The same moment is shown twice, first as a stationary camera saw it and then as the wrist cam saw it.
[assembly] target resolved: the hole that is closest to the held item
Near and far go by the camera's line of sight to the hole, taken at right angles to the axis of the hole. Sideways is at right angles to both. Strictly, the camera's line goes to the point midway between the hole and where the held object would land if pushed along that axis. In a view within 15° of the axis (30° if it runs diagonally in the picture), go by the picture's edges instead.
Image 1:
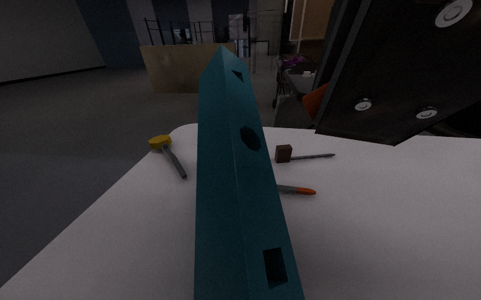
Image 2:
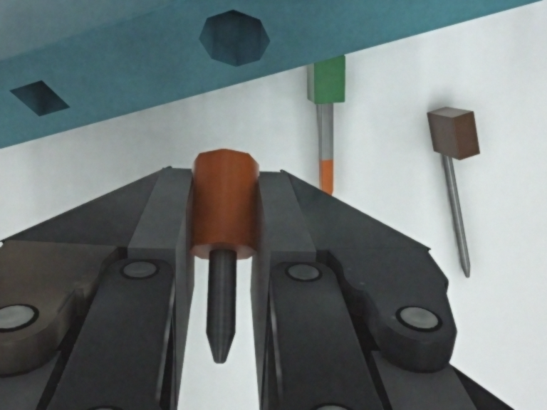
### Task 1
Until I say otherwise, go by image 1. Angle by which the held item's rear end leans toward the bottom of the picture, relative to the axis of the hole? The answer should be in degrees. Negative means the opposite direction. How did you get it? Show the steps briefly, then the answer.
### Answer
Leading end at (308, 111)
10 mm back along its center line: (335, 97)
If it were straight, that would be at (333, 94)
The difference has a component of 3.9 px toward the bottom of the picture
At about 2.71 px/mm, that's 3.9 / 2.71 = 1.4 mm
Its rear end leans asin(1.4 / 10) = 8° that way, so its leading end points toward the top of the picture
Answer: 8

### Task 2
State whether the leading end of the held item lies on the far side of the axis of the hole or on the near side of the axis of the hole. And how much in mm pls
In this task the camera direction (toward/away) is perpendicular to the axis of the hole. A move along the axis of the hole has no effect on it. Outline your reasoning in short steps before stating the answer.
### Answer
Image 1: leading end at (308, 111), hole at (251, 138)
Image 2: leading end at (225, 163), hole at (234, 39)
Let g be the gap along the axis, d the offset away from image 1's camera, and s the offset downward in image 1
s ≈ 4.9 mm
In image 1 it looks 25.2 mm out along the axis: 0.85 g + 0.53 d - 0.02 s = 25.2
In image 2 it looks 0.2 mm across the axis (right is positive): 0.93 d - 0.37 s = 0.2
Solving: g = 28.4 mm, d = 2.2 mm
Answer: far side, 2.2 mm

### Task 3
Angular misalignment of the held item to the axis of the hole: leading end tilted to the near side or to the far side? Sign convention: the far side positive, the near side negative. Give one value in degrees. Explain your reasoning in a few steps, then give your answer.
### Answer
If it were straight, the held item would be seen about 78° from end-on
It's seen about 85° from end-on
Its rear end leans 85 - 78 = 7° to the far side, so its leading end points to the near side
Answer: -7

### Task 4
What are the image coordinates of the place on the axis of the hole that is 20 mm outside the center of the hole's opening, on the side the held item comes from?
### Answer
(282, 114)

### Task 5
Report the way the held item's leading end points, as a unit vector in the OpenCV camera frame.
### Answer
[-0.77, 0.38, 0.52]

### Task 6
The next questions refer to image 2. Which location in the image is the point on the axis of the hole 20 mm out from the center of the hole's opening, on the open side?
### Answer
(229, 110)

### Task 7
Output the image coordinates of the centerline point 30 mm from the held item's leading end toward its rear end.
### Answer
(221, 320)

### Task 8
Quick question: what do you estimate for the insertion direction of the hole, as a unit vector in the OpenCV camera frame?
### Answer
[0.01, -0.86, 0.52]

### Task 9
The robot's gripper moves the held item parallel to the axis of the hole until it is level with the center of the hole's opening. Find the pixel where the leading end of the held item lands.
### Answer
(233, 58)

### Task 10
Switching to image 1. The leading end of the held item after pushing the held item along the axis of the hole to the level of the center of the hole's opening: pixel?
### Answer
(258, 144)
